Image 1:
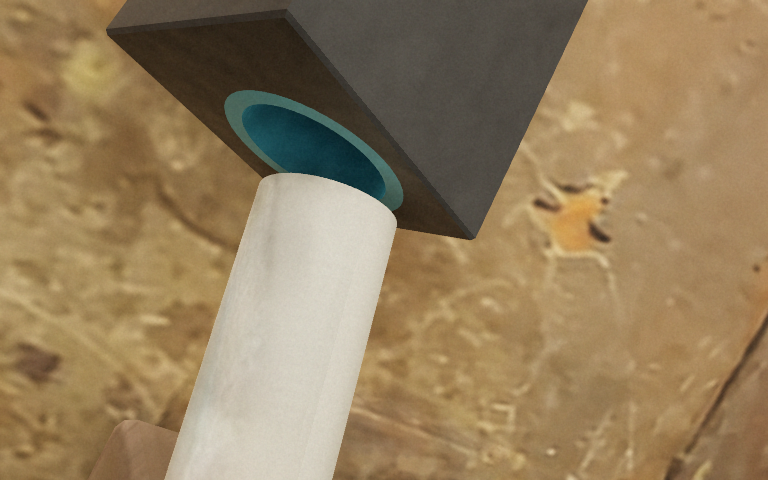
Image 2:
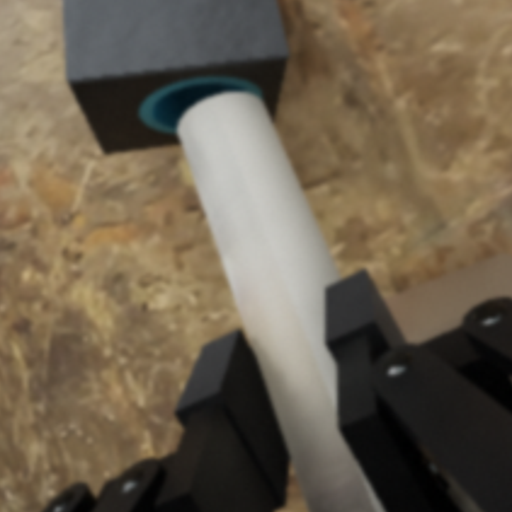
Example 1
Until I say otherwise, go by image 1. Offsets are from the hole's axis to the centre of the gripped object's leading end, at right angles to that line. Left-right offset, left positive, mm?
-4.7 mm
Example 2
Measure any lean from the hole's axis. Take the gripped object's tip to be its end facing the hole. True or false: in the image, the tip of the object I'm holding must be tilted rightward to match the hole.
True
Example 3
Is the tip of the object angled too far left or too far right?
Too far left
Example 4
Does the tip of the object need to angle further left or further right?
Further right
